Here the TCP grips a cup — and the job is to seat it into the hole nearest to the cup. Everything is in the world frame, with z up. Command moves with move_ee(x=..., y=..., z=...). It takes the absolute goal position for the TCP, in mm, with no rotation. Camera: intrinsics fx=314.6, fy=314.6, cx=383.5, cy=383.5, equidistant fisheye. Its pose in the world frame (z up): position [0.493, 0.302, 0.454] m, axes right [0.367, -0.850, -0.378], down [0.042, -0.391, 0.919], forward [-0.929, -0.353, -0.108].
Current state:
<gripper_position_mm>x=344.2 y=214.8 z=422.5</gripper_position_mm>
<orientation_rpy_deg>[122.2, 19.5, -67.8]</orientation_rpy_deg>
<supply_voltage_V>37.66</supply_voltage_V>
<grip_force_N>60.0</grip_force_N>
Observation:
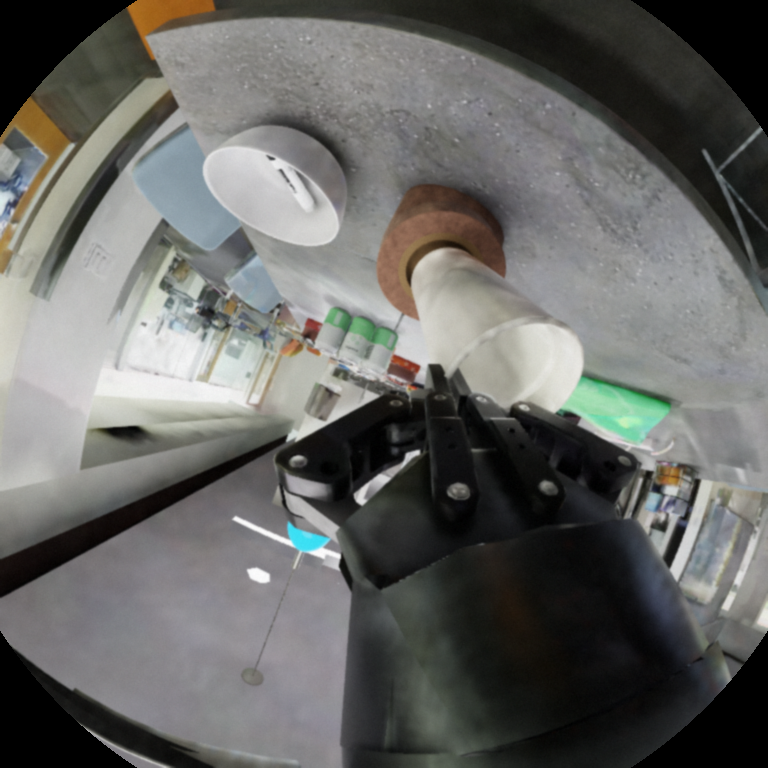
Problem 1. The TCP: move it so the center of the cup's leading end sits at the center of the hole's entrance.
move_ee(x=330.9, y=215.3, z=410.1)
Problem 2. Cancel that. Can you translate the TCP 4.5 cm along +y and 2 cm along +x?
move_ee(x=364.2, y=259.8, z=422.5)
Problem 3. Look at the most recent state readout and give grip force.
60.0 N
